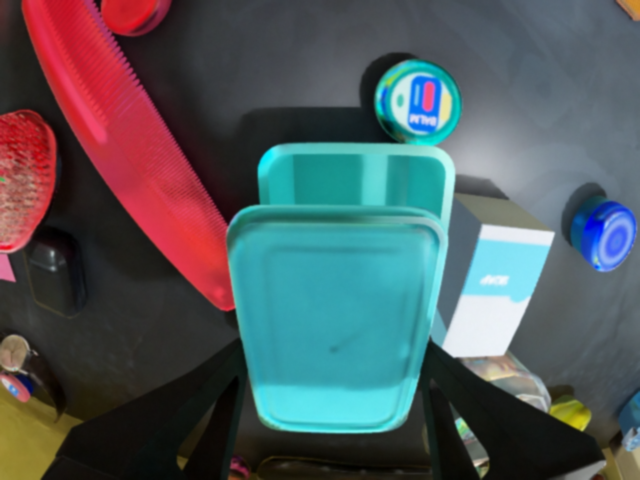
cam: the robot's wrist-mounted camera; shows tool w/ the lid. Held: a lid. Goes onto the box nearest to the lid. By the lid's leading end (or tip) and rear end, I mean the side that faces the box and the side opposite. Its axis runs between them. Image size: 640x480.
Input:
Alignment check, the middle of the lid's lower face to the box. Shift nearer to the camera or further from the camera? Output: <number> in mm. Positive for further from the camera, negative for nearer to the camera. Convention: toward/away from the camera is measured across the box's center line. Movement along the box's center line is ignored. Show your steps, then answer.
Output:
Leading end at x=334, y=343, box at x=354, y=285
Gap along the axis ≈ 14.7 mm
Pushed straight on, it lands at x=334, y=319
Its miss has a component of 32.3 px further from the camera
Scale that way ≈ 2.01 px/mm
Offset = 32.3 / 2.01 = 16.1 mm
Answer: -16.1

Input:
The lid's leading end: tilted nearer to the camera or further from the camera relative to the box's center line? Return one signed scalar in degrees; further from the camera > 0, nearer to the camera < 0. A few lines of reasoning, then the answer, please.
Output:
If it were straight, the lid would be seen about 43° from end-on
It's seen about 42° from end-on
Its rear end leans 43 - 42 = 1° nearer to the camera, so its leading end points further from the camera
Answer: 1

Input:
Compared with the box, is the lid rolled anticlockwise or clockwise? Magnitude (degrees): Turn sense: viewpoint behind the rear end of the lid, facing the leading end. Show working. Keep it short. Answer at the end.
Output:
Across its leading end, its midline runs from x=245, y=340 to x=423, y=341
Matched to the box, that would run from x=245, y=340 to x=423, y=341
So it's rolled about 0°
Answer: 0°

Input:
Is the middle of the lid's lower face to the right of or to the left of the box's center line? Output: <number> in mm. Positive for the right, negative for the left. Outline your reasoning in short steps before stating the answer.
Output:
Leading end at x=334, y=343, box at x=354, y=285
Gap along the axis ≈ 14.7 mm
Pushed straight on, it lands at x=334, y=319
Its miss has a component of 21.9 px to the left
Scale that way ≈ 2.5 px/mm
Offset = 21.9 / 2.5 = 8.8 mm
Answer: -8.8

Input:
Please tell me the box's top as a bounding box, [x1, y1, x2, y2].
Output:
[254, 143, 459, 377]

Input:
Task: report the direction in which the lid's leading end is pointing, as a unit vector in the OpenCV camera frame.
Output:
[0.03, -0.41, 0.91]

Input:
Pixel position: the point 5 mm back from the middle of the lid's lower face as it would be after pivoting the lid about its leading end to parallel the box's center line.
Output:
x=334, y=352
